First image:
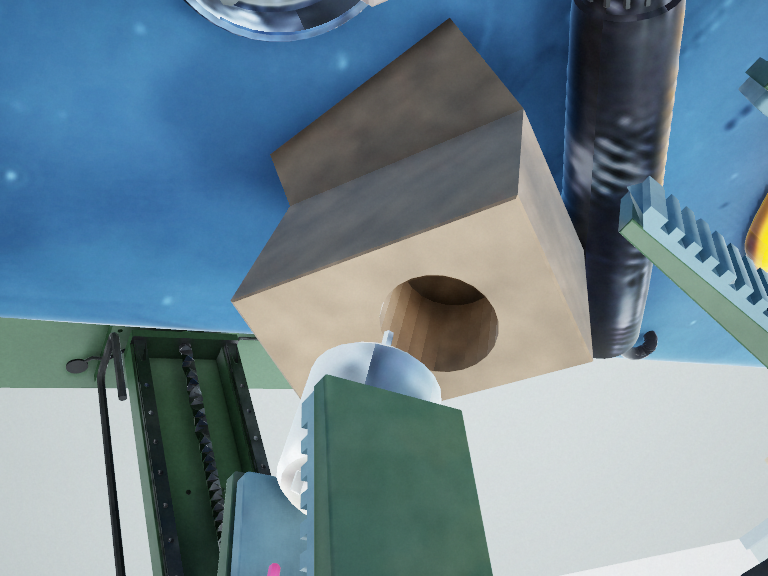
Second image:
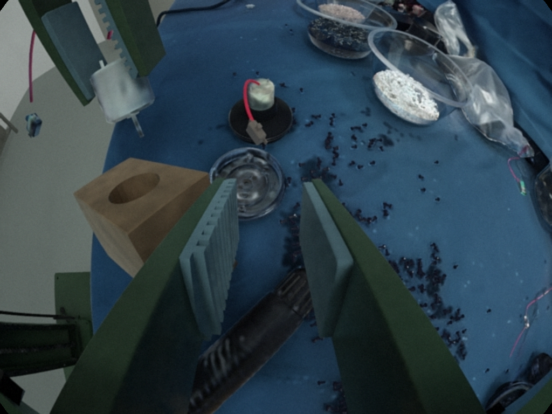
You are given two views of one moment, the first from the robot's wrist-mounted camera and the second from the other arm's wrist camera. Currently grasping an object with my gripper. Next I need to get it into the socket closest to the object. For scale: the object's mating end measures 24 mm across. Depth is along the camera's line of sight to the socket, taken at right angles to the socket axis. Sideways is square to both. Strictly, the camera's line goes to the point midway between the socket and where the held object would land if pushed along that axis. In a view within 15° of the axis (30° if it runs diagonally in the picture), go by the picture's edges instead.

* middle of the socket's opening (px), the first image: (438, 325)
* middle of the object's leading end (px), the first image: (389, 333)
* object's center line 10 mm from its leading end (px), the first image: (379, 372)
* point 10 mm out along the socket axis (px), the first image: (432, 353)
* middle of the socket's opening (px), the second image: (133, 186)
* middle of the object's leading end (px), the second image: (142, 136)
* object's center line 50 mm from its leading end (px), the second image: (105, 36)
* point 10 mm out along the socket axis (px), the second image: (126, 167)
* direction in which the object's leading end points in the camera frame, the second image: [0.17, 0.75, 0.64]
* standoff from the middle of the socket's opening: 19 mm
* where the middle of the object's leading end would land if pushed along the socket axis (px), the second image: (153, 172)
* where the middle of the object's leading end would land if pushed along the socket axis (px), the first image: (404, 280)

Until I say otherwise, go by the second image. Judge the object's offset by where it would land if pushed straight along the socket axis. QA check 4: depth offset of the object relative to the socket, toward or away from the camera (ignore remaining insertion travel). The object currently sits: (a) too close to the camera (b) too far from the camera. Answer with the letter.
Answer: b

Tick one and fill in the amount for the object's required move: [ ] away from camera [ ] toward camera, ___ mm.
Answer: Toward camera, 7 mm

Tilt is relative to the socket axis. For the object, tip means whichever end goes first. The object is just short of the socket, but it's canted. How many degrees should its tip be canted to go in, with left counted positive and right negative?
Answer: +8°

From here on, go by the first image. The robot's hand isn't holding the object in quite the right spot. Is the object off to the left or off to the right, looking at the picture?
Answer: It's off to the left.

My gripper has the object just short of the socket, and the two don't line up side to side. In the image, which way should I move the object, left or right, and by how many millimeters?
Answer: Right, 9 mm
